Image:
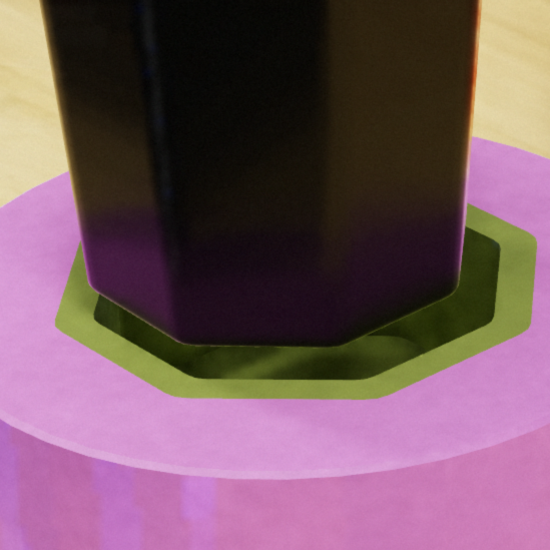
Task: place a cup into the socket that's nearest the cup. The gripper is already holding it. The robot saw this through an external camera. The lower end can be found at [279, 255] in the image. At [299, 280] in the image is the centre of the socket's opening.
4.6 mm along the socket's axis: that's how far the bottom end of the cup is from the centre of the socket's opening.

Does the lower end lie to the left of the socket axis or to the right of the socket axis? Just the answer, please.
Left
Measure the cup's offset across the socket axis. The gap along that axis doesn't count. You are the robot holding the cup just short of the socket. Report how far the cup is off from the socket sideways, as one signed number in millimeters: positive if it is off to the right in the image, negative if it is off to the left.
-2.6 mm
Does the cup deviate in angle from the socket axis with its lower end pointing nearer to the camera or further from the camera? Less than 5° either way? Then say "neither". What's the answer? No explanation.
neither
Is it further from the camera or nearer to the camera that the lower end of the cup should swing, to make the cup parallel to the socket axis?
Nearer
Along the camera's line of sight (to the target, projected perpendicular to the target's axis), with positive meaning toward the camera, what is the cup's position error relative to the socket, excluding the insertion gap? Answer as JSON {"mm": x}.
{"mm": 1.0}
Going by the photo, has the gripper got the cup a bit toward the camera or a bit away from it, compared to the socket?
A bit toward the camera, 1.0 mm.
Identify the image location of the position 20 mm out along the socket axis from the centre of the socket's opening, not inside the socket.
[292, 150]
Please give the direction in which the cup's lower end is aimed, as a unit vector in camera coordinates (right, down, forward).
[0.03, 0.85, 0.53]
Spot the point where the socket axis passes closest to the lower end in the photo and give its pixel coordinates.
[298, 251]
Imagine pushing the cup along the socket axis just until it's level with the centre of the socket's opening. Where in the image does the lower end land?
[281, 285]
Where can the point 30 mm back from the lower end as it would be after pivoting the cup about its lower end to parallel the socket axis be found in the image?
[268, 56]
